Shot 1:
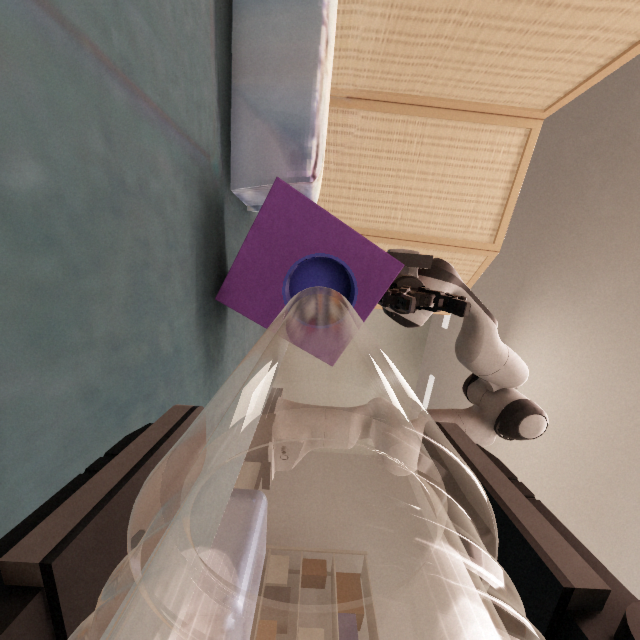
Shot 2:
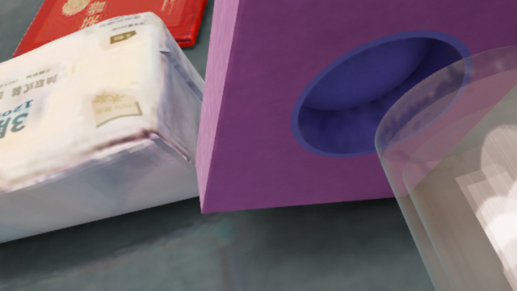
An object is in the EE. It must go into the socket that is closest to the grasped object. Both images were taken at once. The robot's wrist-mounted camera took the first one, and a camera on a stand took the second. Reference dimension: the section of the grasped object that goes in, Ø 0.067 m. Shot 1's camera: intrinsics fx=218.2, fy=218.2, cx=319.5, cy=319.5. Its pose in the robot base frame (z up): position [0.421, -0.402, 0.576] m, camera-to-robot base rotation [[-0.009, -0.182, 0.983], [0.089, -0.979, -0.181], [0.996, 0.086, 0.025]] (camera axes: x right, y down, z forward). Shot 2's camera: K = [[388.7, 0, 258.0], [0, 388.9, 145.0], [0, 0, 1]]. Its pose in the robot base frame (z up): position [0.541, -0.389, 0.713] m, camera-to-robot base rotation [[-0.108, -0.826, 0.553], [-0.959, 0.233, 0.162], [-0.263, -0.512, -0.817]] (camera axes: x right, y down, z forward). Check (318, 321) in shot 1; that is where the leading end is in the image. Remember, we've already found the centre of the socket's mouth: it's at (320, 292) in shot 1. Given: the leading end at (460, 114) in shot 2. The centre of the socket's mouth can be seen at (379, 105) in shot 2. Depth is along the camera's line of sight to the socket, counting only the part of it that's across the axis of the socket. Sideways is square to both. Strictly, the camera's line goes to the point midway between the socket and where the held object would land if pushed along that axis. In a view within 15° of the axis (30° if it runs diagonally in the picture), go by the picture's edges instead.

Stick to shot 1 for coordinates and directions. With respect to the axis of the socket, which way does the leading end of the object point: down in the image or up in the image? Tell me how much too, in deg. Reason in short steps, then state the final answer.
Leading end at (318, 321)
50 mm back along its center line: (318, 339)
If it were straight, that would be at (318, 340)
The difference has a component of 0.6 px up in the image
At about 1.3 px/mm, that's 0.6 / 1.3 = 0.5 mm
Its rear end leans asin(0.5 / 50) = 1° that way, so its leading end points down in the image
Answer: 1 degree down

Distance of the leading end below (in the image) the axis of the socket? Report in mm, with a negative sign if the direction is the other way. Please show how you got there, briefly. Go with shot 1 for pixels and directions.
Leading end at (318, 321), socket at (320, 292)
Gap along the axis ≈ 16.0 mm
Pushed straight in, it lands at (318, 317)
Its miss has a component of 24.7 px down in the image
Scale that way ≈ 0.98 px/mm
Offset = 24.7 / 0.98 = 25.2 mm
Answer: 25.2

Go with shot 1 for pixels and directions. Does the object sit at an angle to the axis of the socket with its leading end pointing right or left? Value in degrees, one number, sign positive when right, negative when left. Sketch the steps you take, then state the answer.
Leading end at (318, 321)
50 mm back along its center line: (318, 339)
If it were straight, that would be at (318, 340)
The difference has a component of 0.2 px left
At about 1.38 px/mm, that's 0.2 / 1.38 = 0.1 mm
Its rear end leans asin(0.1 / 50) = 0° that way
Answer: 0
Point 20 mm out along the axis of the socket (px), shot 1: (320, 295)
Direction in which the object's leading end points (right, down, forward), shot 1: [0.00, -0.26, 0.97]
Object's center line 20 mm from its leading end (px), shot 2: (487, 158)
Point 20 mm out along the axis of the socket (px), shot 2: (398, 144)
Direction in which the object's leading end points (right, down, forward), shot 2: [-0.18, -0.81, 0.56]
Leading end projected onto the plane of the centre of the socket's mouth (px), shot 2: (441, 83)

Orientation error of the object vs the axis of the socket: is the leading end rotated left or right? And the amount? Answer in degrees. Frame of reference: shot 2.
1 degree right

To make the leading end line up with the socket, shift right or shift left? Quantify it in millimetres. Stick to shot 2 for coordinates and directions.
24.1 mm left
